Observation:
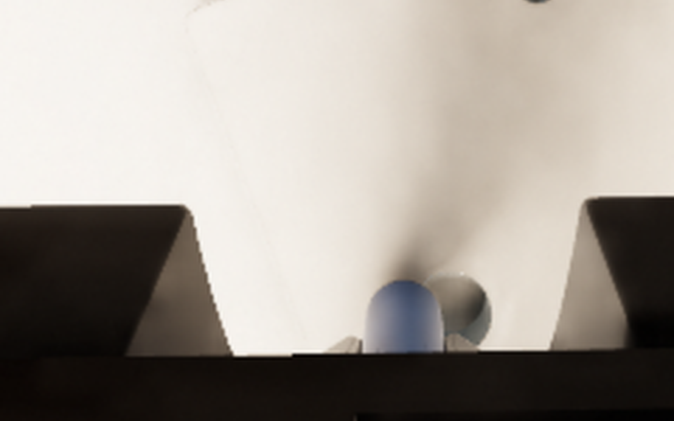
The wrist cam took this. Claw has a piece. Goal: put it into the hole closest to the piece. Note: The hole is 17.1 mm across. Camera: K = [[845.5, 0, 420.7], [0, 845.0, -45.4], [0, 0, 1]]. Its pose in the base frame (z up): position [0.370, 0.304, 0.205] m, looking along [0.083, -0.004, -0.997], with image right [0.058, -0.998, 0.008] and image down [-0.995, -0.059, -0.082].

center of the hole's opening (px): (451, 314)
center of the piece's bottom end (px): (403, 317)
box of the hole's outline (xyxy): [410, 272, 491, 356]
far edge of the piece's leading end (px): (405, 356)
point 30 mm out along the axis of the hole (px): (458, 372)
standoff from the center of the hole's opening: 2.2 mm
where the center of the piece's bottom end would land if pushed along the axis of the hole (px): (403, 314)
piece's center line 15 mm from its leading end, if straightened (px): (402, 344)
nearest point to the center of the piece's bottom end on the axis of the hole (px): (451, 317)
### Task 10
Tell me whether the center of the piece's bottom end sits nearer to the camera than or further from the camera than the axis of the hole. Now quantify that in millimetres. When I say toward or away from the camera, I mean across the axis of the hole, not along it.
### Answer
nearer, 0.5 mm
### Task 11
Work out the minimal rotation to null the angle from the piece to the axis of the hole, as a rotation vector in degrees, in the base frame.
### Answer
[0, 1, 0]
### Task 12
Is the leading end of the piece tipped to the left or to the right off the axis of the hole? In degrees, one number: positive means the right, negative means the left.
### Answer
0
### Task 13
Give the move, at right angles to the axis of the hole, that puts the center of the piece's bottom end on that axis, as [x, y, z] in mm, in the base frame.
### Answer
[0.5, -10.0, 0.0]
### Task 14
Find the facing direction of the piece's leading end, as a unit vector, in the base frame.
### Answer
[0.01, 0.01, -1.00]
